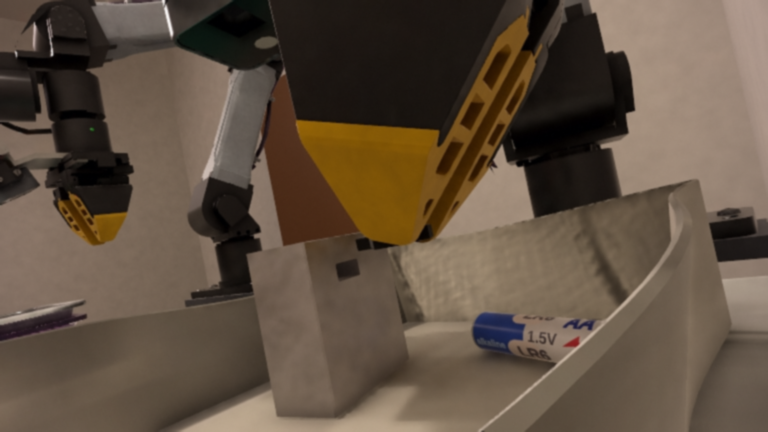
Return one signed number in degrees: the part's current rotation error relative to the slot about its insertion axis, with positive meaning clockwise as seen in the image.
-4.5
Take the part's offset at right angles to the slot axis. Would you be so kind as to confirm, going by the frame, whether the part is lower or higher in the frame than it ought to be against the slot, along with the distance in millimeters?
Higher, 7.1 mm
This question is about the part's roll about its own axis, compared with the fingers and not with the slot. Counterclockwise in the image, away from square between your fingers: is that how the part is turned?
Yes
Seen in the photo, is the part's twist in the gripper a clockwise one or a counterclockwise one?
It's a counterclockwise twist.
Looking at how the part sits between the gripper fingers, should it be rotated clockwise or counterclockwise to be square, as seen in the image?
Clockwise
